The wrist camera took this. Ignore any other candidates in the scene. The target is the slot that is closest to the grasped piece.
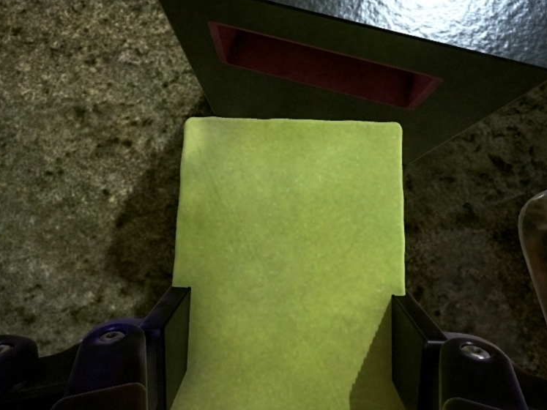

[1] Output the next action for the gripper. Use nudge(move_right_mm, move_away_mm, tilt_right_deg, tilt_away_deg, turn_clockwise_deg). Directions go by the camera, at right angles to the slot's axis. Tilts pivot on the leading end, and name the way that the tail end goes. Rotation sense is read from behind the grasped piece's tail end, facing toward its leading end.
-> nudge(3.8, -0.1, -13, 2, 1)

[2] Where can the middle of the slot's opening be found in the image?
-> [319, 69]

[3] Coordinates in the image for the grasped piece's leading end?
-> [291, 128]

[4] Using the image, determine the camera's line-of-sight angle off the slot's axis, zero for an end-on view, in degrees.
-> 61°

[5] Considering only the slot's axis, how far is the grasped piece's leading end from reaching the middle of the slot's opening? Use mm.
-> 23.1 mm

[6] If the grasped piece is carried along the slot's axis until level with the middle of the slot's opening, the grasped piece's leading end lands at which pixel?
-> [308, 67]
